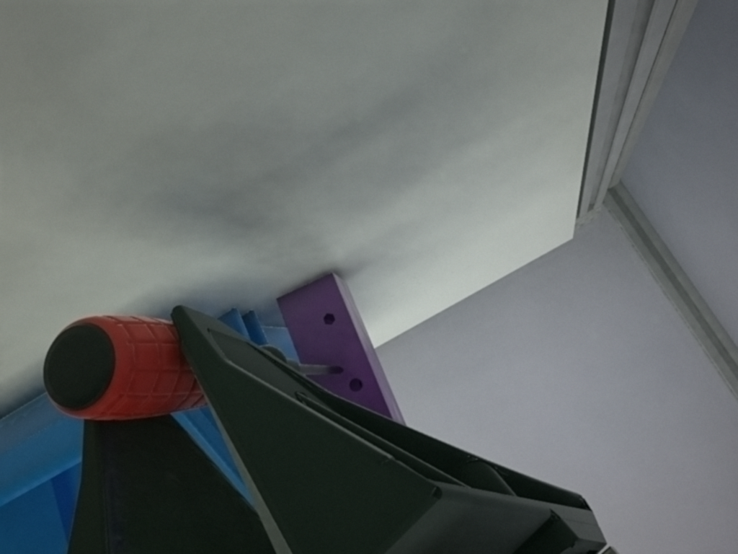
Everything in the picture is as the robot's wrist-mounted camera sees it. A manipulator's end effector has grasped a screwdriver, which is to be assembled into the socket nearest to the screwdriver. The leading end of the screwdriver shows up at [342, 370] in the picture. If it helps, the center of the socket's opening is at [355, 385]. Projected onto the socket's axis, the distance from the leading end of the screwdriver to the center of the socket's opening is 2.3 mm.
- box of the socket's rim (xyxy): [349, 378, 362, 391]
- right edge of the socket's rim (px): [362, 385]
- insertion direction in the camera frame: [0.18, 0.18, 0.97]
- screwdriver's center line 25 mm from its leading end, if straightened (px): [330, 371]
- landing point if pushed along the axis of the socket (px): [343, 370]
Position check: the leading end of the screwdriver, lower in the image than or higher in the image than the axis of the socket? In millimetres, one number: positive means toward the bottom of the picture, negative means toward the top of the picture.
-7.6
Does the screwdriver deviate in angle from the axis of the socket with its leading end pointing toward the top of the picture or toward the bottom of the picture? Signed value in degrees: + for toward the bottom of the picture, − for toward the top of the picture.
1
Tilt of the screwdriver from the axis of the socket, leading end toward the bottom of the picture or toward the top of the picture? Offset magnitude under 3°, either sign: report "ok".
ok
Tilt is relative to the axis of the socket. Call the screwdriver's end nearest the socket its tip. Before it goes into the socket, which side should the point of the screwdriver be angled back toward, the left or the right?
It should be angled back toward the left.
